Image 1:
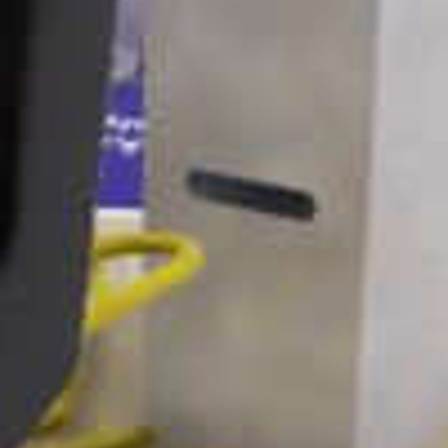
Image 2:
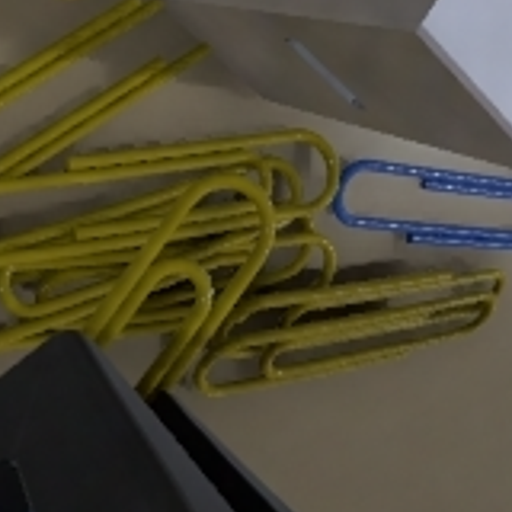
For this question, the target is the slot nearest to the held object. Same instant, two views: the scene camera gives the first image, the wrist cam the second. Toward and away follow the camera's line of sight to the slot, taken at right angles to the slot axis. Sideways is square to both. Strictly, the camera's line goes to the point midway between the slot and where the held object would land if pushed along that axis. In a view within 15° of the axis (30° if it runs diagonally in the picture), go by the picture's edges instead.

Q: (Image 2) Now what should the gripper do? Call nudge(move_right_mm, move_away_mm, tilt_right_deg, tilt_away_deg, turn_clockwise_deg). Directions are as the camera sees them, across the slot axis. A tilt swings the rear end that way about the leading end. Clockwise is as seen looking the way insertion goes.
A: nudge(-0.3, 0.0, 0, 1, 8)
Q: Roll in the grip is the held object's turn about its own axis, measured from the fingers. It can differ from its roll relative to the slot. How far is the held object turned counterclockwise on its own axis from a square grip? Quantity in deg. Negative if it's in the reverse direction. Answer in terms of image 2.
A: 8
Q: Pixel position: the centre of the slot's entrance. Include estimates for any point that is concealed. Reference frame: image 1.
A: x=249, y=195
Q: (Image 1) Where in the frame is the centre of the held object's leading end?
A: x=167, y=241
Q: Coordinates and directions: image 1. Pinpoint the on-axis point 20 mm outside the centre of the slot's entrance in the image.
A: x=106, y=273
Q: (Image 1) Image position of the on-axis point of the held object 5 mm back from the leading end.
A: x=129, y=261
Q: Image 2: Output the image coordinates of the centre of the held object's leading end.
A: x=256, y=182
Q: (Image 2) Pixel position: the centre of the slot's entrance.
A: x=327, y=75
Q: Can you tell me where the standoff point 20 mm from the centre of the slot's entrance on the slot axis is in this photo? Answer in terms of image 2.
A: x=207, y=244
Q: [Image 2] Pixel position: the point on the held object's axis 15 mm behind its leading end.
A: x=162, y=312
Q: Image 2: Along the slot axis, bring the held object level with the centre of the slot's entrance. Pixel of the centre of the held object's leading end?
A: x=330, y=77
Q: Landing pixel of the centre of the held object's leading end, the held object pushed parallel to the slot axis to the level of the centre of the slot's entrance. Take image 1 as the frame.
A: x=253, y=194
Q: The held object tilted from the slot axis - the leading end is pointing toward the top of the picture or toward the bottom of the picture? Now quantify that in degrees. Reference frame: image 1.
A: 1° down
